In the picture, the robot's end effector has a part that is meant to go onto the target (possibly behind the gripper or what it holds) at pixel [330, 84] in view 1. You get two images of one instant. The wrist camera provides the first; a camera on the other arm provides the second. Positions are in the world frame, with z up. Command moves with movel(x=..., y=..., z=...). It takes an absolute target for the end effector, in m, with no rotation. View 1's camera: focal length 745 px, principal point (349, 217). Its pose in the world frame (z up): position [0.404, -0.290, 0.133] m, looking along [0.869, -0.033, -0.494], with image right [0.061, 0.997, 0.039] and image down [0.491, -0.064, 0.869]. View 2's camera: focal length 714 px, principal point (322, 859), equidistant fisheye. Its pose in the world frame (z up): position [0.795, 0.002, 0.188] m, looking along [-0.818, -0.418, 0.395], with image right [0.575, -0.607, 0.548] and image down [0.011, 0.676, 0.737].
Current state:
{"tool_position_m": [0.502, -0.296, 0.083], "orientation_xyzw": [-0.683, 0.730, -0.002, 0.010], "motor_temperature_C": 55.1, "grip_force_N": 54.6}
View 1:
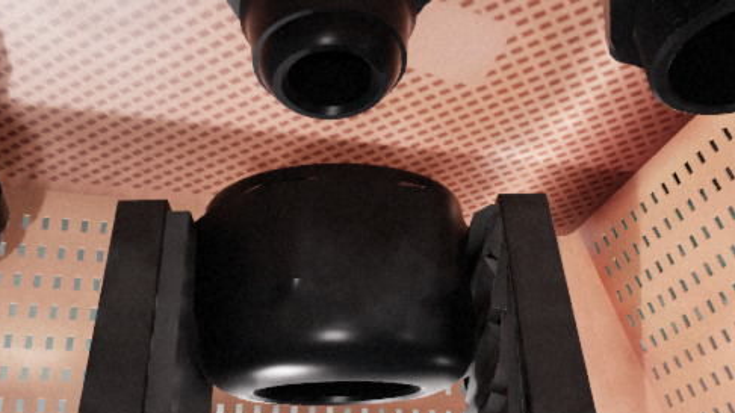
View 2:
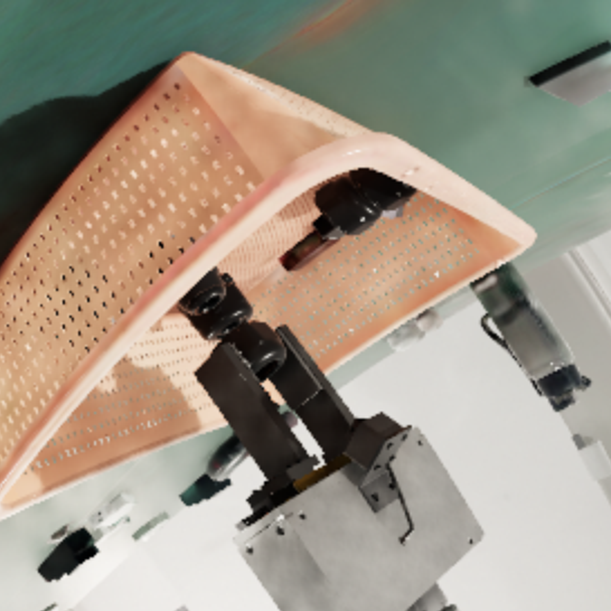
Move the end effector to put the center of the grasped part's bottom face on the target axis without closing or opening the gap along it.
movel(x=0.506, y=-0.296, z=0.083)
